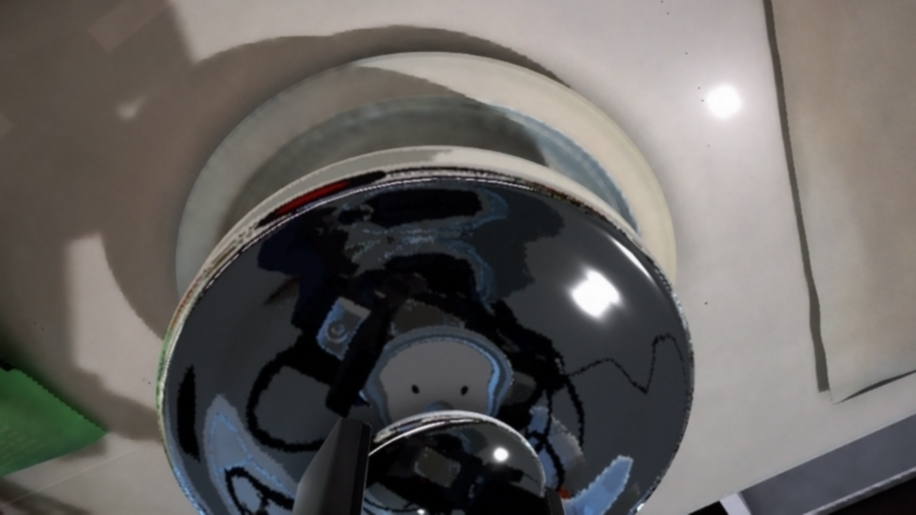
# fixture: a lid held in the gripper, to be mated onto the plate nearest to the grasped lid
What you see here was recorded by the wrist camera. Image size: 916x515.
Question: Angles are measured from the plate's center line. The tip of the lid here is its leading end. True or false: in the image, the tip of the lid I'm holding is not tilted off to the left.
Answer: False
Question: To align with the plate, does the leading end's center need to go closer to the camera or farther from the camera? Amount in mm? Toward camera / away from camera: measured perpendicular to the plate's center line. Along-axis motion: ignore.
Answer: 2.4 mm closer
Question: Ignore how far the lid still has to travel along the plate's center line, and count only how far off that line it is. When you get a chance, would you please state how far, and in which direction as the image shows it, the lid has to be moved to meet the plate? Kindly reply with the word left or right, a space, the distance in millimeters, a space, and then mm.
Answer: left 1.2 mm
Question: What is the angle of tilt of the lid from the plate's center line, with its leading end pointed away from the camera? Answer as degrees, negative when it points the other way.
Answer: 6
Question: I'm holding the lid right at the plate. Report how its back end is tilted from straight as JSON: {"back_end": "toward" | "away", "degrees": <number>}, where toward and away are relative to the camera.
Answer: {"back_end": "toward", "degrees": 6}
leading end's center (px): (437, 385)
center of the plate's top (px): (433, 311)
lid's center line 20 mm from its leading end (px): (440, 437)
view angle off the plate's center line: 35 deg
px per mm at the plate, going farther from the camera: 2.7
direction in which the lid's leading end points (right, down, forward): [-0.11, -0.38, 0.92]
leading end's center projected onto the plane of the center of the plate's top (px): (437, 317)
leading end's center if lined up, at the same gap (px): (432, 378)
